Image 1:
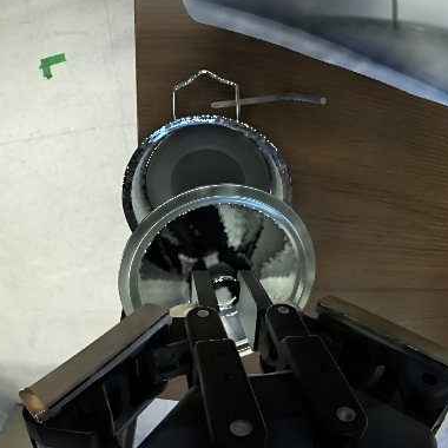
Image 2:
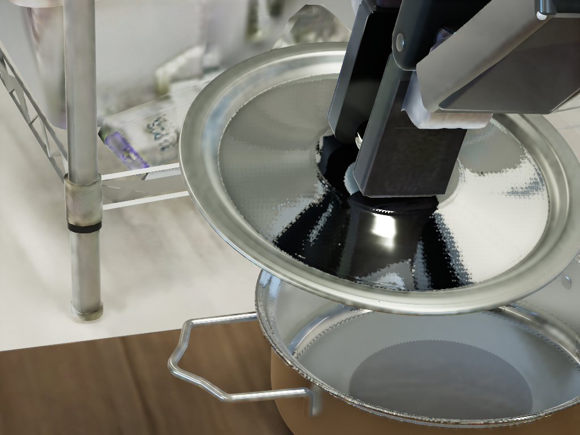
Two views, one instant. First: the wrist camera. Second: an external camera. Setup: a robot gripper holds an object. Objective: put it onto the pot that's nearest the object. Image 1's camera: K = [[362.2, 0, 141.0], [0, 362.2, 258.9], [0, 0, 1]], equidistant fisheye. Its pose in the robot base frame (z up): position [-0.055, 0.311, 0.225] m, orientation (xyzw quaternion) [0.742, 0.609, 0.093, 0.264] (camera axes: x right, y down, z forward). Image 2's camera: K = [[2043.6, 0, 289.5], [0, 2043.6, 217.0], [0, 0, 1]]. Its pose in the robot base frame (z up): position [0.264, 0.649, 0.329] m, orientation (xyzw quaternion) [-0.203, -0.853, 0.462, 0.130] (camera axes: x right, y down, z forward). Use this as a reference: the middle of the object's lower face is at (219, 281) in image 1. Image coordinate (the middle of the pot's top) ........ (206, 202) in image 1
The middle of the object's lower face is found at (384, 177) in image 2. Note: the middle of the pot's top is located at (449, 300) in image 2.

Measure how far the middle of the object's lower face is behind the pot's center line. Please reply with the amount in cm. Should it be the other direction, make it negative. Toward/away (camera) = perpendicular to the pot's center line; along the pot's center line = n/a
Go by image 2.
-1.65
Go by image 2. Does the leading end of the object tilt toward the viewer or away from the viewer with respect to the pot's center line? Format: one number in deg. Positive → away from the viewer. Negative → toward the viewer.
7
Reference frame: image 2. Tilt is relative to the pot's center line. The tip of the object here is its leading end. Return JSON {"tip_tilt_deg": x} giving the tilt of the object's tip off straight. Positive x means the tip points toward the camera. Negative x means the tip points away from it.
{"tip_tilt_deg": -7}
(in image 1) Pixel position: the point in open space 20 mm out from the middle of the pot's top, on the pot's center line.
(205, 216)
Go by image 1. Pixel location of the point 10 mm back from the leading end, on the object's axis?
(223, 292)
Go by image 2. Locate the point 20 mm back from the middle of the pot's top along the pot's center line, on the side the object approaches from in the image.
(455, 235)
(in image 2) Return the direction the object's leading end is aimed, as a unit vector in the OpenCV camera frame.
[-0.16, 0.75, 0.64]
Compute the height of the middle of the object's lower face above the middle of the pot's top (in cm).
4.53
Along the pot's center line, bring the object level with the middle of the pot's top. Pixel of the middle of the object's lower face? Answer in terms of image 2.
(373, 332)
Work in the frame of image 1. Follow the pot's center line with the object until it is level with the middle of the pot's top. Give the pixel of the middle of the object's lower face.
(219, 239)
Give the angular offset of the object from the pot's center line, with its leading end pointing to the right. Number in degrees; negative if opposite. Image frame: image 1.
-10
